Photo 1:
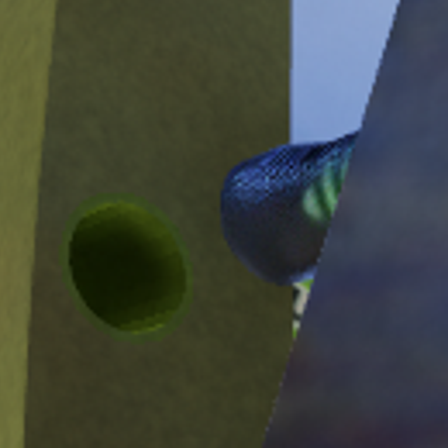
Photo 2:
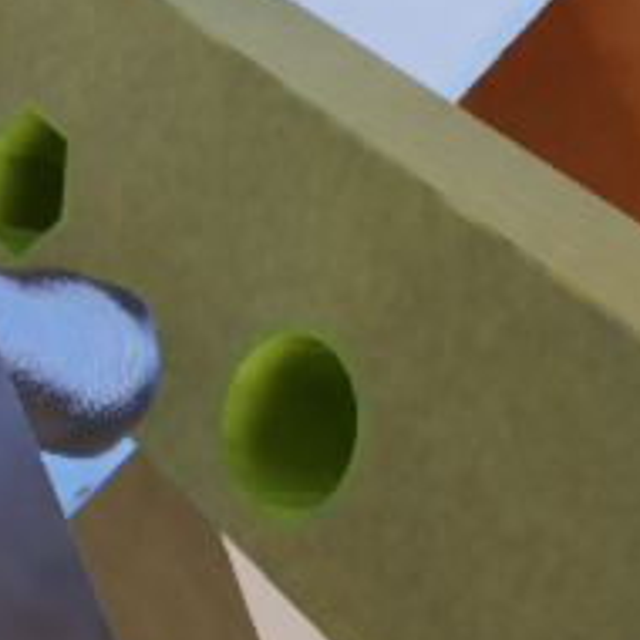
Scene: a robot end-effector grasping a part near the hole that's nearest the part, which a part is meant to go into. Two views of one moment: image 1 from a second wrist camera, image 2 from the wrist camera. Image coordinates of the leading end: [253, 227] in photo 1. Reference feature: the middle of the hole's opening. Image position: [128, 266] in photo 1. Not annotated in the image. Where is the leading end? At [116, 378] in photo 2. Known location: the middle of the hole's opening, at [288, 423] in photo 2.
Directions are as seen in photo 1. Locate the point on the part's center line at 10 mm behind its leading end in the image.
[313, 206]

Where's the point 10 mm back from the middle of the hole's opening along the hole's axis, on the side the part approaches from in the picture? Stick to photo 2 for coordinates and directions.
[215, 417]

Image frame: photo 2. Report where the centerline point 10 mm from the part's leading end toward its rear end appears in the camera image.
[33, 354]

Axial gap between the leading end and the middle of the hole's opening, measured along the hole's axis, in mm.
23.3 mm

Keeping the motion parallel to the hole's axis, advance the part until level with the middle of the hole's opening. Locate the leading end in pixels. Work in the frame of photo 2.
[295, 394]

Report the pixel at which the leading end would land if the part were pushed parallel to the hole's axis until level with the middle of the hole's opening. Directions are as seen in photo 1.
[147, 265]

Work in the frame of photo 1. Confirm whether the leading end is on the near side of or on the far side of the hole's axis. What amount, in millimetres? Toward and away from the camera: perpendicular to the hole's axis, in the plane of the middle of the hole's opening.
2.9 mm to the far side

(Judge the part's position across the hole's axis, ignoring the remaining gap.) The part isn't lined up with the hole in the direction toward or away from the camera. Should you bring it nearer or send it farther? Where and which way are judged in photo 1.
Nearer

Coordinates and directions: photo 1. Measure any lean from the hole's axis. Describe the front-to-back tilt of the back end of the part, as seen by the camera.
Leaning away from the camera

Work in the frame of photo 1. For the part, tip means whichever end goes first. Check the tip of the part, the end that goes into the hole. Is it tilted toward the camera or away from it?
Toward the camera
